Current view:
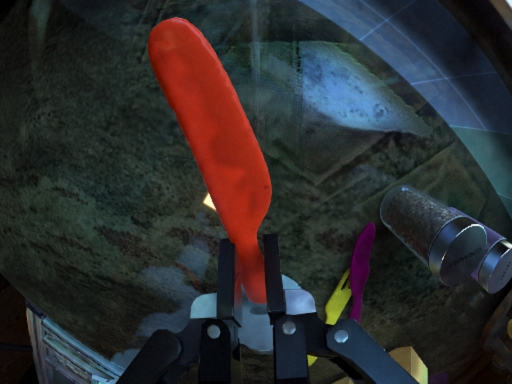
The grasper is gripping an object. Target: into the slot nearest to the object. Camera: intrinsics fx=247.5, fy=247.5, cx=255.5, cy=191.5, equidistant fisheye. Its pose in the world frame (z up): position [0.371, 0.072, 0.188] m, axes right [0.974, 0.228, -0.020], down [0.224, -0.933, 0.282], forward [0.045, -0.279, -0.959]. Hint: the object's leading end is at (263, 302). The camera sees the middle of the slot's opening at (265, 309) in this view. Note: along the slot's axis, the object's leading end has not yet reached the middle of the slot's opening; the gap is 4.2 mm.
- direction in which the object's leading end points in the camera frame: [0.13, 0.70, 0.71]
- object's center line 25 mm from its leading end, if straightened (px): (259, 292)
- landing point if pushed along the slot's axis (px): (264, 304)
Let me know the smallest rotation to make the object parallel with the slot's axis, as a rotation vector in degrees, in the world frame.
[2, 1, 1]
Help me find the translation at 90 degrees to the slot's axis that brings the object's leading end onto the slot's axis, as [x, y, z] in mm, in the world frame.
[1.4, -2.0, 3.9]
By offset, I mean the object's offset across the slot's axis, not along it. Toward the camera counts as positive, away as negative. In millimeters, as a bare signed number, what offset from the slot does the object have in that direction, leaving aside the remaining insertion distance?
-4.5
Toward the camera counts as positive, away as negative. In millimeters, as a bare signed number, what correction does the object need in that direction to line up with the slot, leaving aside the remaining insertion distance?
4.5
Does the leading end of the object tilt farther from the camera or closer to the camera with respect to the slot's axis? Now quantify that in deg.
2° closer
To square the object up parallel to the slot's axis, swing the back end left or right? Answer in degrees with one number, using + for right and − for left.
-1
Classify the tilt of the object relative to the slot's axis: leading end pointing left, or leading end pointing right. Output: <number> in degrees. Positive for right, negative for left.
-1
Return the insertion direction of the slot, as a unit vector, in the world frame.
[0.31, -0.79, -0.52]
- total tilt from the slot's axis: 3°
